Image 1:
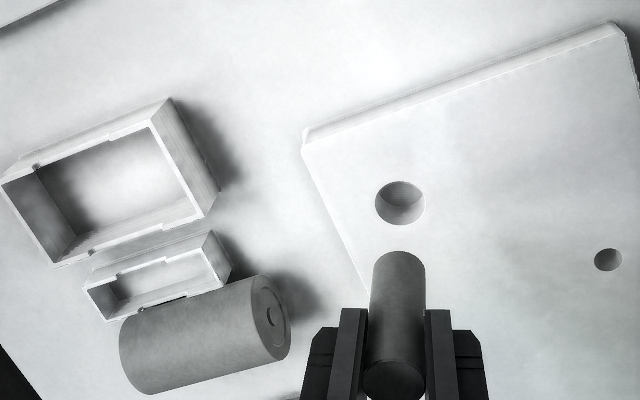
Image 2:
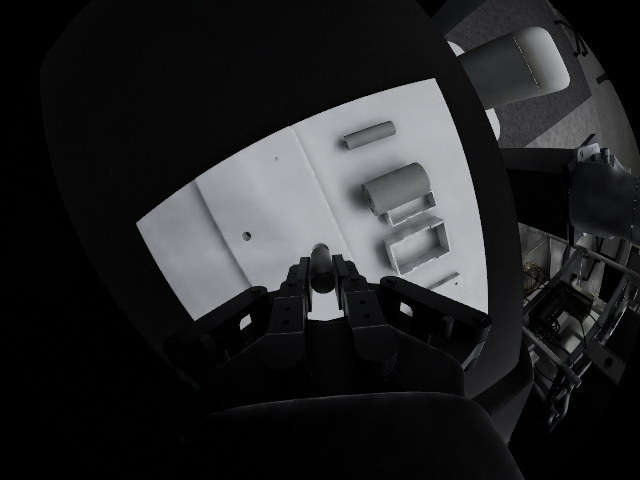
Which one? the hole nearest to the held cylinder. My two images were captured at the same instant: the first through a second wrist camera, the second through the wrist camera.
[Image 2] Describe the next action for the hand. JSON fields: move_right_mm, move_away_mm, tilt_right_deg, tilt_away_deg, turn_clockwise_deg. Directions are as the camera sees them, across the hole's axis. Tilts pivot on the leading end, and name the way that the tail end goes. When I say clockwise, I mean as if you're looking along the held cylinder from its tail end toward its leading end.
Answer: {"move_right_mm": 0.2, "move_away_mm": 7.4, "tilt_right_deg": 0, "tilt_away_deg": 1, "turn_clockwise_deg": 0}
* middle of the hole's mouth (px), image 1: (400, 203)
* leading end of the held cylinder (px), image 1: (399, 272)
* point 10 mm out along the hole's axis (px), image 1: (399, 218)
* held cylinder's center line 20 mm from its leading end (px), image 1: (397, 312)
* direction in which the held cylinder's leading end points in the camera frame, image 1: [0.12, -0.47, 0.87]
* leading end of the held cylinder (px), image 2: (320, 255)
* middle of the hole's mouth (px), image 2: (320, 251)
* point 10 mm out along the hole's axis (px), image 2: (320, 255)
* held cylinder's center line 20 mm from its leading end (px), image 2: (321, 265)
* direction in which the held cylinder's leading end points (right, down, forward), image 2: [-0.04, -0.28, 0.96]
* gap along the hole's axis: 30.5 mm
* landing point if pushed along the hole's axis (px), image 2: (319, 244)
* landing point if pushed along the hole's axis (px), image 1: (401, 222)
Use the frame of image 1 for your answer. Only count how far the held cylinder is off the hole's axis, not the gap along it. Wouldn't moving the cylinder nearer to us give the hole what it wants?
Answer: Yes
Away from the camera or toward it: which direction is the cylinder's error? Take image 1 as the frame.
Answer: Away from the camera.
